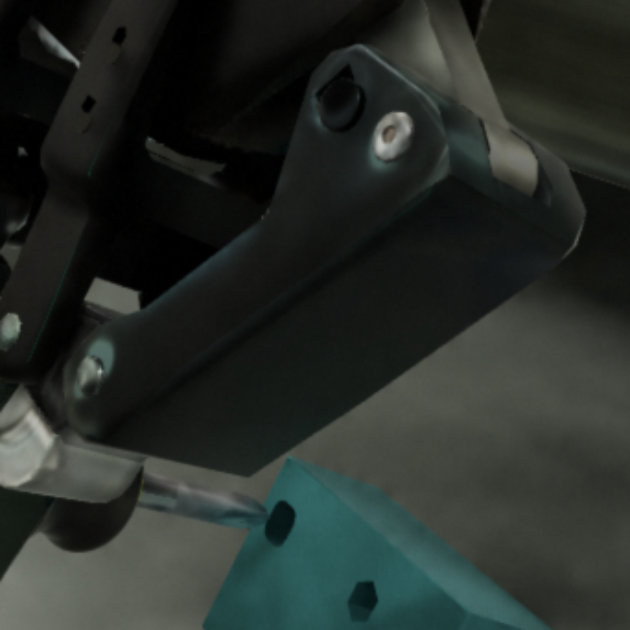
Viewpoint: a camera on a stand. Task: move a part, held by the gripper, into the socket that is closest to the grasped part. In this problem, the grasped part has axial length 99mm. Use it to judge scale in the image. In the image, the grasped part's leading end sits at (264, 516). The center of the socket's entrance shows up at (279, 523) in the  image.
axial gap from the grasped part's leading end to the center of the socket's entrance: 3.1 mm
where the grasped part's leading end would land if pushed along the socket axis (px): (278, 521)
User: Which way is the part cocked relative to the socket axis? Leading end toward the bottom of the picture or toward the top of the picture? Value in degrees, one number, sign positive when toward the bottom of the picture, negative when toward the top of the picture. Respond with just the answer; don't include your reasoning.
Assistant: -4
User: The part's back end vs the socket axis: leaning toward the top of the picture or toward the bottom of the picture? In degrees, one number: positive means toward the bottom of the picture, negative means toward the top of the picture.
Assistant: 4
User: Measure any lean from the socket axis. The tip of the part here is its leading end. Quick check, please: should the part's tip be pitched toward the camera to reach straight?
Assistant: Yes
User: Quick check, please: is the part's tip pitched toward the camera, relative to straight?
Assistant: No
